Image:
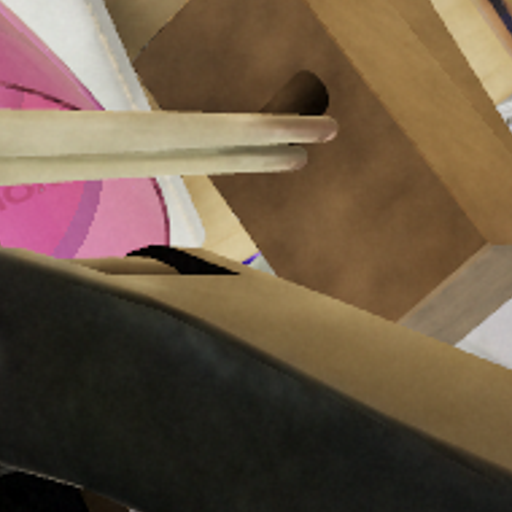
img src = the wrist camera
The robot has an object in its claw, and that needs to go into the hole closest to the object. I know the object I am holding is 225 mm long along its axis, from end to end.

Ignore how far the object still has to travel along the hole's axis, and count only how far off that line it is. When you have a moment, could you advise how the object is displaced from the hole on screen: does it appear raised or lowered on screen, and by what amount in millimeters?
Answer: Lowered, 4.5 mm

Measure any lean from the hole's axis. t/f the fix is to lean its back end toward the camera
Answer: false

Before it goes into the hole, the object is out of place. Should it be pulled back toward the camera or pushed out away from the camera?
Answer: Pushed out

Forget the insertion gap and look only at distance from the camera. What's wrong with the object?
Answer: Too close to the camera.

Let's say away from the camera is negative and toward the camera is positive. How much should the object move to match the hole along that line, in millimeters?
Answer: -9.0 mm

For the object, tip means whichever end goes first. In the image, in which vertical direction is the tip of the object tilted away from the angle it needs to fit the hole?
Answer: Up
